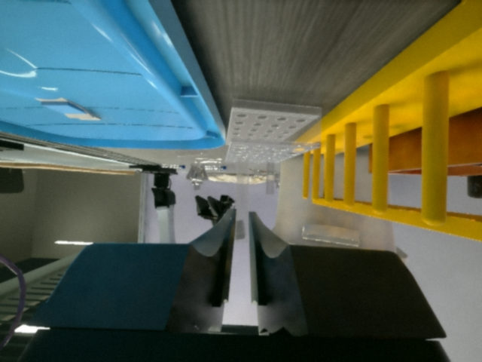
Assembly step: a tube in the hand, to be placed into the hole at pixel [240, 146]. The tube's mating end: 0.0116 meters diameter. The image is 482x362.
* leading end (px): (243, 155)
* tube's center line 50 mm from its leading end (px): (242, 208)
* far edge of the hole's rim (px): (240, 148)
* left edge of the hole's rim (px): (232, 146)
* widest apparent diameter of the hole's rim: 15 px
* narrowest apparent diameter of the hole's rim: 3 px
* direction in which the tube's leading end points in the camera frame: [0.02, -0.95, 0.32]
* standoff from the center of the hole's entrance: 5.9 mm
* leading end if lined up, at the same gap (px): (240, 153)
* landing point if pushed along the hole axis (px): (243, 149)

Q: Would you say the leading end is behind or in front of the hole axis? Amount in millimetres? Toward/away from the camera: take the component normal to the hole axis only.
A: Can't tell exactly from this view: probably between 5.0 mm in front and 12.0 mm behind. I'd look again from closer, or from another side.

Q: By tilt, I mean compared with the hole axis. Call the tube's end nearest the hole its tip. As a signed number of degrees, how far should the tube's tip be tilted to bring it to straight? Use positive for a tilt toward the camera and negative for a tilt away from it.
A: +17°

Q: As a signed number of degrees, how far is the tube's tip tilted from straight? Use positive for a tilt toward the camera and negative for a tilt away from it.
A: -17°

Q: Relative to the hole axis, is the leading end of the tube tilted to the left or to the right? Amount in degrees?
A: left, 1°
